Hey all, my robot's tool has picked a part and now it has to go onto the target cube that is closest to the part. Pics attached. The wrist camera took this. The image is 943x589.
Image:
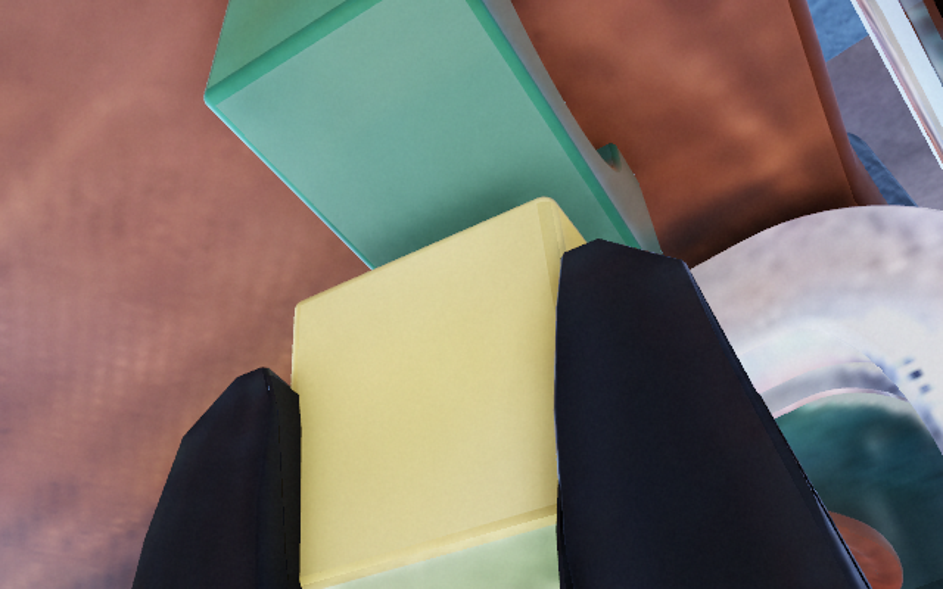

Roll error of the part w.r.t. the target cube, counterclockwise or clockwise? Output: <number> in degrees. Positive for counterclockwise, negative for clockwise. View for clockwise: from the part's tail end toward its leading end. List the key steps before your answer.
Across its leading end, its midline runs from (371, 361) to (610, 268)
Matched to the target cube, that would run from (372, 361) to (609, 267)
So it's rolled about 1° clockwise
Answer: -1

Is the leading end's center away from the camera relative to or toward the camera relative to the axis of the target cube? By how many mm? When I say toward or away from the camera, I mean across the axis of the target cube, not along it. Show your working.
Leading end at (484, 317), target cube at (476, 225)
Gap along the axis ≈ 13.1 mm
Pushed straight on, it lands at (475, 237)
Its miss has a component of 11.2 px away from the camera
Scale that way ≈ 6.29 px/mm
Offset = 11.2 / 6.29 = 1.8 mm
Answer: 1.8 mm away

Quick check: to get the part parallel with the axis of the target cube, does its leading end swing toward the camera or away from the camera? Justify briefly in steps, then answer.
Leading end at (484, 317)
20 mm back along its center line: (502, 489)
If it were straight, that would be at (501, 475)
The difference has a component of 16.3 px away from the camera
At about 5.7 px/mm, that's 16.3 / 5.7 = 2.9 mm
Its tail end leans asin(2.9 / 20) = 8° that way, so its leading end points toward the camera
Answer: Away

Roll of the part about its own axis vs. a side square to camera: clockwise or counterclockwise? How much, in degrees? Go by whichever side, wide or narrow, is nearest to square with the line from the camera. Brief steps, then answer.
Across its leading end, its midline runs from (371, 361) to (610, 268)
Square to the camera, that would run from (348, 331) to (620, 302)
So it's rolled about 26° counterclockwise
Answer: 26° counterclockwise
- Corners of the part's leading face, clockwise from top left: (289, 301), (549, 187), (658, 331), (437, 409)
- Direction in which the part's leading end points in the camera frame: [-0.08, -0.81, 0.59]
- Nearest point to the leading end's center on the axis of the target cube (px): (485, 305)
